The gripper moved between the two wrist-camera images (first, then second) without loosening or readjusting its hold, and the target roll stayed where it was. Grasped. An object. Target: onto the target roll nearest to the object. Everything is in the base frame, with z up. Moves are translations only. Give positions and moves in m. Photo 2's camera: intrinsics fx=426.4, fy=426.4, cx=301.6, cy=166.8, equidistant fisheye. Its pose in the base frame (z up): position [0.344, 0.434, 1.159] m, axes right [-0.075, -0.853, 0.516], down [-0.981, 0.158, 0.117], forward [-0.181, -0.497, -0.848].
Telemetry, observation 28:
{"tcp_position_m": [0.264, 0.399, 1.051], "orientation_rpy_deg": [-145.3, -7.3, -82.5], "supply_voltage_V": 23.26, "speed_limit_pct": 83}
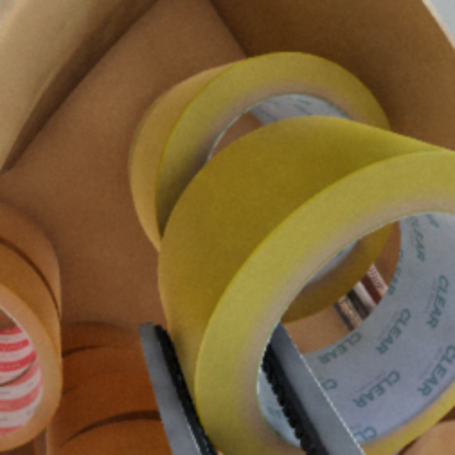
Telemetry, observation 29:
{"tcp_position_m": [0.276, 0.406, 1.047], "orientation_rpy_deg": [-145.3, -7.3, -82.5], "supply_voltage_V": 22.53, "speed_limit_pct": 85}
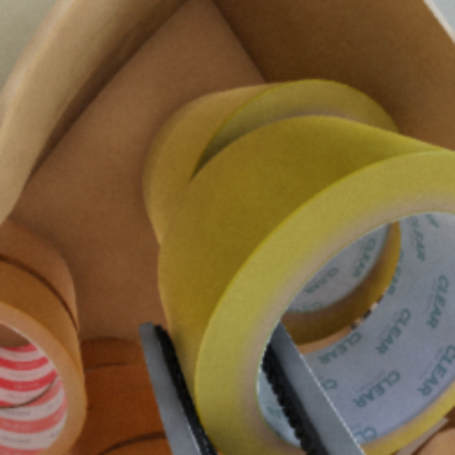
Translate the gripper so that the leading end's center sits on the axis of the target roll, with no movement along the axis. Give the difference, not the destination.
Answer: [0.012, -0.014, 0.000]
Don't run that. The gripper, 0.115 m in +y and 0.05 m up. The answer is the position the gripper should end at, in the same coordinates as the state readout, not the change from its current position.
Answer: [0.276, 0.521, 1.097]
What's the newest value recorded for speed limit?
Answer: 85%
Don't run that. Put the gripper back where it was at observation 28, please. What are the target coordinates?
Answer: [0.264, 0.399, 1.051]
